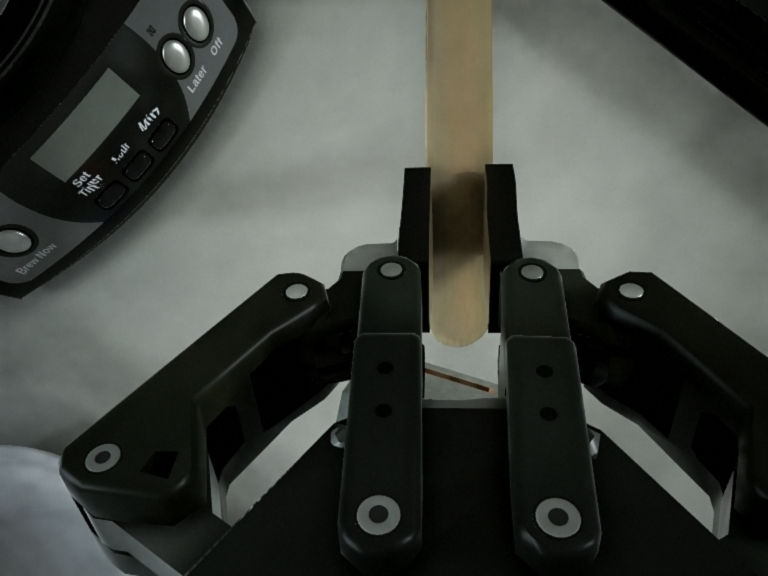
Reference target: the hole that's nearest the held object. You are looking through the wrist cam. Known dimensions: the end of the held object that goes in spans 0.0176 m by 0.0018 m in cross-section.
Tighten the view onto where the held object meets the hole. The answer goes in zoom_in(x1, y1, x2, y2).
zoom_in(300, 120, 620, 440)
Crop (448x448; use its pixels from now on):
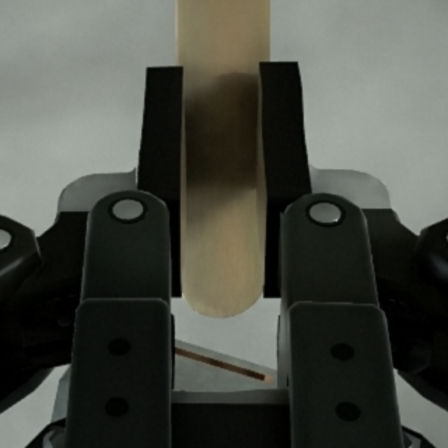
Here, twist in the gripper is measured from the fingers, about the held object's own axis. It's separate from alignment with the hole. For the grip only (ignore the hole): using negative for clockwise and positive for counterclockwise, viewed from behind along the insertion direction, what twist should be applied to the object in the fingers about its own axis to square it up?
-13°
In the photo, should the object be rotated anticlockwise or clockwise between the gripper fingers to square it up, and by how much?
It should be rotated 13° clockwise between the fingers.
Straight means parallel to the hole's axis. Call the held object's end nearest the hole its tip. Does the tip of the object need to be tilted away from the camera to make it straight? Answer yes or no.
no
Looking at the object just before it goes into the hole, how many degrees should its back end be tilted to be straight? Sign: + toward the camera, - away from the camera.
-6°
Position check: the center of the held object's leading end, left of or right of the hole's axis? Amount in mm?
Left, 1.4 mm
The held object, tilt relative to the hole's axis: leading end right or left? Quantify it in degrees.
Right, 13°
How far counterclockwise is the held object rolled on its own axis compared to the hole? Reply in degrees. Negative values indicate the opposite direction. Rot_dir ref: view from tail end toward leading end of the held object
+24
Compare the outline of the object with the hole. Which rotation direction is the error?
Counterclockwise
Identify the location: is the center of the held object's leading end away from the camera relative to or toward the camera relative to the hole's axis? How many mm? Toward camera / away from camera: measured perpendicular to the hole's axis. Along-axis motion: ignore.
Away, 10.9 mm
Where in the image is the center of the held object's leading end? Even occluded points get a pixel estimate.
(223, 316)
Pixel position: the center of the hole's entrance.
(218, 363)
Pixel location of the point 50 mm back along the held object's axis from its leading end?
(223, 75)
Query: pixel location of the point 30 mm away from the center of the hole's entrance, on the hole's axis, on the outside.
(256, 222)
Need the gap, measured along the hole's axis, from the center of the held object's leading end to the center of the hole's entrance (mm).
4.8 mm
